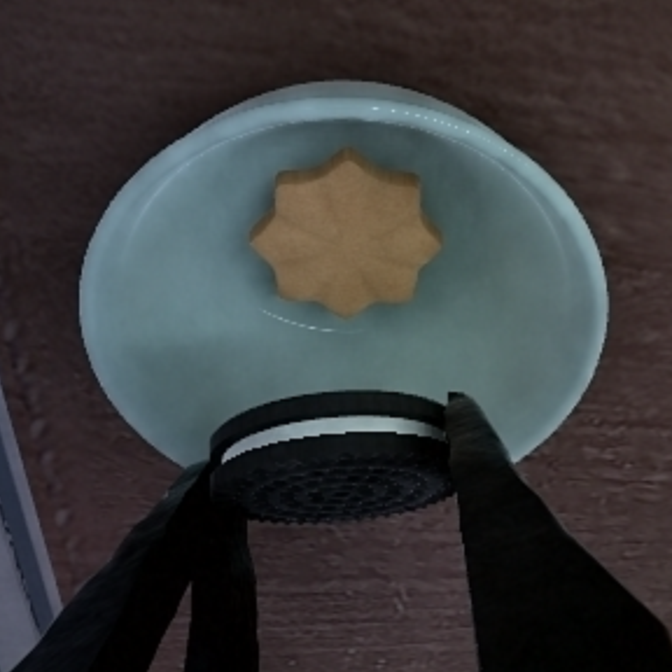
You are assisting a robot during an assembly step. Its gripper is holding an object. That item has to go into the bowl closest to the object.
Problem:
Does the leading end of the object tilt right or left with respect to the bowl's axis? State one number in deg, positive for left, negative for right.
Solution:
6
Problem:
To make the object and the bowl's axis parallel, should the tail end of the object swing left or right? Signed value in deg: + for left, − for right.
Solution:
6
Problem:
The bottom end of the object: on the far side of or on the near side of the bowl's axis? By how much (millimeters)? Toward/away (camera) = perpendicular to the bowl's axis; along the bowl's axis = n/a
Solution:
0.4 mm to the far side
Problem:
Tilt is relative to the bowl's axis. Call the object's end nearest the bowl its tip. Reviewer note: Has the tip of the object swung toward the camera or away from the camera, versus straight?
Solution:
The tip has swung 26° toward the camera.
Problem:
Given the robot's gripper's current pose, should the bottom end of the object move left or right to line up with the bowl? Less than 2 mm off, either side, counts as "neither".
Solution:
neither
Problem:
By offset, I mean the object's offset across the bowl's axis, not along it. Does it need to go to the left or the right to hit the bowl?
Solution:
right
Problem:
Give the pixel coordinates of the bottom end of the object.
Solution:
(336, 434)
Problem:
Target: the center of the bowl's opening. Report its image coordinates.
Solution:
(344, 343)
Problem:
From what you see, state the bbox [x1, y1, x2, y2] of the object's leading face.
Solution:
[209, 388, 461, 471]
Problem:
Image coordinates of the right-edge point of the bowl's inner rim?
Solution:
(589, 349)
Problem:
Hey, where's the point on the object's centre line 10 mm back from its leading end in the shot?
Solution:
(340, 488)
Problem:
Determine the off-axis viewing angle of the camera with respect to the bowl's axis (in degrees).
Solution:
40
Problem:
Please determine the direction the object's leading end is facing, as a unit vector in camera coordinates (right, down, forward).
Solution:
[-0.09, -0.89, 0.44]
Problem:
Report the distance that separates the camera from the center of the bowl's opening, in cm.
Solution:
18.8 cm
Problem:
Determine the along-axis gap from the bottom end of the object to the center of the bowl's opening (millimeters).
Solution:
25.0
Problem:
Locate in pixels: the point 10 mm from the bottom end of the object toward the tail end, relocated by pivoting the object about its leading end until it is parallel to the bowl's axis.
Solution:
(335, 476)
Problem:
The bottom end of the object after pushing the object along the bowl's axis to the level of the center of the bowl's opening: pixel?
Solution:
(338, 344)
